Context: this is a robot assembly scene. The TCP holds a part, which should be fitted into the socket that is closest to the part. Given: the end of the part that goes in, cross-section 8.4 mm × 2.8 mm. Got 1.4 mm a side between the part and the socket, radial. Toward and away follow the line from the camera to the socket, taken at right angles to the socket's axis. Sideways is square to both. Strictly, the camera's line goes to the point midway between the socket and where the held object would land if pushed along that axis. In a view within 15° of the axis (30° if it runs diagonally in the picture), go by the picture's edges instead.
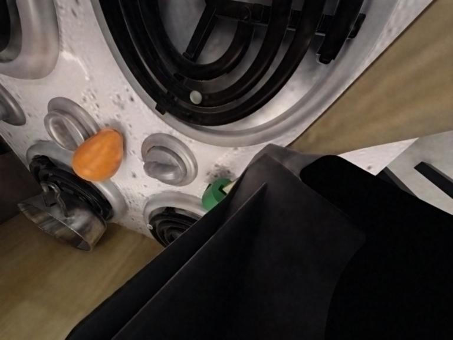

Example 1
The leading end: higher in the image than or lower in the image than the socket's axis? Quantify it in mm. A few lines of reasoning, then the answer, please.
Leading end at [226, 191], socket at [225, 191]
Gap along the axis ≈ 1.4 mm
Pushed straight in, it lands at [226, 191]
Its miss has a component of 0.5 px toward the bottom of the picture
Scale that way ≈ 1.36 px/mm
Offset = 0.5 / 1.36 = 0.4 mm
Answer: 0.4 mm lower

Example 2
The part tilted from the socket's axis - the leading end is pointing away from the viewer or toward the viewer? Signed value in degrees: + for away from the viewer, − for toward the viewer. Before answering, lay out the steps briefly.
If it were straight, the part would be seen about 32° from end-on
It's seen about 25° from end-on
Its rear end leans 32 - 25 = 7° toward the viewer, so its leading end points away from the viewer
Answer: 7

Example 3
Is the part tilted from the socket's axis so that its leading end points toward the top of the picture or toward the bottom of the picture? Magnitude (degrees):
3° up

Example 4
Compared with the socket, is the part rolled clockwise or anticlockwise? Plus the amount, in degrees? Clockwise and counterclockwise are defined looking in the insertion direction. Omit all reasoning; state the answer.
6° clockwise
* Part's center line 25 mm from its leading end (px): [242, 182]
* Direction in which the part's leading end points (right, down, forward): [-0.37, 0.32, 0.87]
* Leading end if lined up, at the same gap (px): [226, 190]
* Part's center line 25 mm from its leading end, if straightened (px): [244, 177]
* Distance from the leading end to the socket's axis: 0.4 mm
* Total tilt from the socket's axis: 8°
